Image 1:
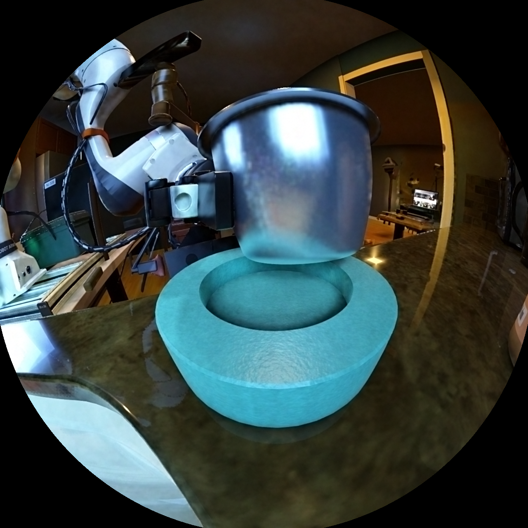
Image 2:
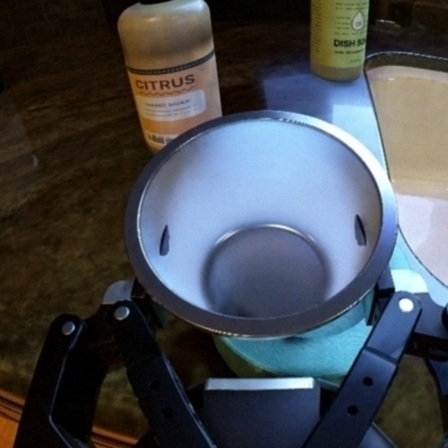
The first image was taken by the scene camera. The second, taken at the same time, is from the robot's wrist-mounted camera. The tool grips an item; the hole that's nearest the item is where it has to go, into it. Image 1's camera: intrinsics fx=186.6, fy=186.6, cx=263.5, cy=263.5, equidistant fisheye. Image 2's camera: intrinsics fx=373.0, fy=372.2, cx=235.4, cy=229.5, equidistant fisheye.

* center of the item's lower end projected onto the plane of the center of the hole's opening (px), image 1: (302, 262)
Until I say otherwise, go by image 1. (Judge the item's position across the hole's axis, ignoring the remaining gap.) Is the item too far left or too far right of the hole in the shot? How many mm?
Right, 13 mm
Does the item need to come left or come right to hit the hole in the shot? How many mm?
Left, 13 mm
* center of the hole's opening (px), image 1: (275, 277)
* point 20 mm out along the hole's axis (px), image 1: (274, 233)
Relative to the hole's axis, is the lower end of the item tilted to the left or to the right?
right
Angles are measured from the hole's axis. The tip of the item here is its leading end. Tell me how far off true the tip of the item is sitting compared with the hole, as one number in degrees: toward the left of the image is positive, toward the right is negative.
-5°
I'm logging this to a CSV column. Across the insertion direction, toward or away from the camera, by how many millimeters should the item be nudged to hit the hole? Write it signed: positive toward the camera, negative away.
18
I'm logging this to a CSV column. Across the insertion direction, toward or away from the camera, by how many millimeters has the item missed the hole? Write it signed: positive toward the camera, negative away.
-18
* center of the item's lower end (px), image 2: (265, 277)
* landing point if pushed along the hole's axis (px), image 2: (265, 285)
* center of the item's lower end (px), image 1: (302, 250)
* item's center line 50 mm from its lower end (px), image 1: (292, 154)
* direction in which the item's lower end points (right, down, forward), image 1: [0.11, 0.96, 0.24]
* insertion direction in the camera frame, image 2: [0.08, 0.68, 0.73]
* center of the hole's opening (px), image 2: (309, 274)
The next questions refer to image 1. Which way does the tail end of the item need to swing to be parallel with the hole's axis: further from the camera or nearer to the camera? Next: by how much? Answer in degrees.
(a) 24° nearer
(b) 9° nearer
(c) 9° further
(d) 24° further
b
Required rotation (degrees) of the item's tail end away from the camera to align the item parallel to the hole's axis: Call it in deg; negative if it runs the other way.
-9
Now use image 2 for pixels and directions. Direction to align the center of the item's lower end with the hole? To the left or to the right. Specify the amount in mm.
right, 20 mm
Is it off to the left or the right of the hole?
left
